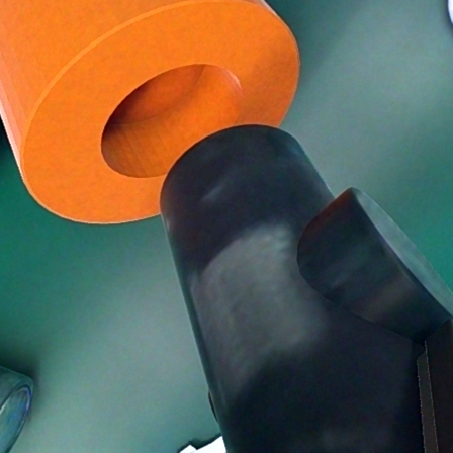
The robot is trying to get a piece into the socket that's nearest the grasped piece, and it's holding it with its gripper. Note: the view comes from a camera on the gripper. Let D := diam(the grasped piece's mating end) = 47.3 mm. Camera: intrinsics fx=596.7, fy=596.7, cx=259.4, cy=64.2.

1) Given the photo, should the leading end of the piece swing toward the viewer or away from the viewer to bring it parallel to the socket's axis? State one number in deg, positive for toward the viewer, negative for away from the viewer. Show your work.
If it were straight, the piece would be seen about 60° from end-on
It's seen about 44° from end-on
Its rear end leans 60 - 44 = 16° toward the viewer, so its leading end points away from the viewer
Final answer: 16
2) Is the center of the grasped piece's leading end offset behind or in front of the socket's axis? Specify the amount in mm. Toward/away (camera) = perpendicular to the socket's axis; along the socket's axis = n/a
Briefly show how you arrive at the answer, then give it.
Leading end at [235, 186], socket at [175, 124]
Gap along the axis ≈ 36.2 mm
Pushed straight in, it lands at [185, 107]
Its miss has a component of 8.6 px toward the viewer
Scale that way ≈ 1.8 px/mm
Offset = 8.6 / 1.8 = 4.8 mm
Final answer: In front, 4.8 mm
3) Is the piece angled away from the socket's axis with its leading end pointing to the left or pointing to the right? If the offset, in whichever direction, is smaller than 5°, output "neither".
Right
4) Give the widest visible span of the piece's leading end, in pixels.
156 px
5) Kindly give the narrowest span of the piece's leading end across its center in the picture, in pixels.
113 px
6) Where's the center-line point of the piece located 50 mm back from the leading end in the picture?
[297, 323]
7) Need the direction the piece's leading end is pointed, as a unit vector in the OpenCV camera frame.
[-0.32, -0.48, 0.82]
